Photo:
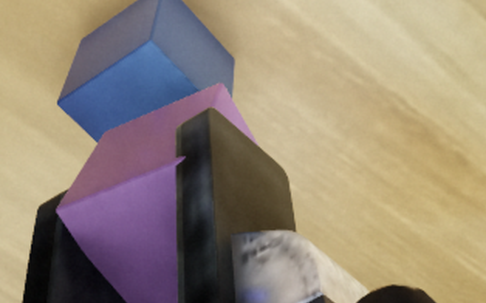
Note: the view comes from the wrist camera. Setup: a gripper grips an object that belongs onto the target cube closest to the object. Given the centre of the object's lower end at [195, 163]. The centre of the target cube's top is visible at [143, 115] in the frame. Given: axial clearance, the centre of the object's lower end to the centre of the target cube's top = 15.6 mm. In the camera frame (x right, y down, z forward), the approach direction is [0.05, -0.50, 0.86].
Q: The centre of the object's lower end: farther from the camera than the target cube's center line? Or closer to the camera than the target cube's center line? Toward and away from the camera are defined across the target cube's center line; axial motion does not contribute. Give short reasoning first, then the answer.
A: Leading end at [195, 163], target cube at [143, 115]
Gap along the axis ≈ 15.6 mm
Pushed straight on, it lands at [201, 113]
Its miss has a component of 11.9 px closer to the camera
Scale that way ≈ 4.0 px/mm
Offset = 11.9 / 4.0 = 3.0 mm
Answer: Closer
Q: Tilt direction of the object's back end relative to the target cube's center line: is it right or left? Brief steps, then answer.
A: Leading end at [195, 163]
20 mm back along its center line: [170, 228]
If it were straight, that would be at [186, 243]
The difference has a component of 18.3 px left
At about 6.19 px/mm, that's 18.3 / 6.19 = 3.0 mm
Its back end leans asin(3.0 / 20) = 9° that way, so its leading end points right
Answer: Left
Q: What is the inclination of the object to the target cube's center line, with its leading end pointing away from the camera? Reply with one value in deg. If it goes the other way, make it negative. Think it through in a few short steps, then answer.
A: Leading end at [195, 163]
20 mm back along its center line: [170, 228]
If it were straight, that would be at [186, 243]
The difference has a component of 10.9 px closer to the camera
At about 4.52 px/mm, that's 10.9 / 4.52 = 2.4 mm
Its back end leans asin(2.4 / 20) = 7° that way, so its leading end points farther from the camera
Answer: +7
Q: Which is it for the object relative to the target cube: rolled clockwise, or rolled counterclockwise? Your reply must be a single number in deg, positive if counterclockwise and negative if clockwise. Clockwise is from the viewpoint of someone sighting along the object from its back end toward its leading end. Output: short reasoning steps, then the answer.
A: Across its leading end, its midline runs from [161, 106] to [228, 217]
Matched to the target cube, that would run from [153, 110] to [236, 214]
So it's rolled about 8° clockwise
Answer: -8
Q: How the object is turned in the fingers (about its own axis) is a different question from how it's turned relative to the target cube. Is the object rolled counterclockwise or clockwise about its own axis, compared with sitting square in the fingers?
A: Clockwise
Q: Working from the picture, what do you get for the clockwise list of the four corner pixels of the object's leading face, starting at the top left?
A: [103, 131], [222, 80], [289, 195], [171, 238]
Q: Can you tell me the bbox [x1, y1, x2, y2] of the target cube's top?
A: [53, 39, 233, 183]
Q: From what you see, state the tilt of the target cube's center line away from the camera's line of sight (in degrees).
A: 37°
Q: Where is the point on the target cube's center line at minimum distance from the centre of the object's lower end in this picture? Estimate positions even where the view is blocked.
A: [132, 165]
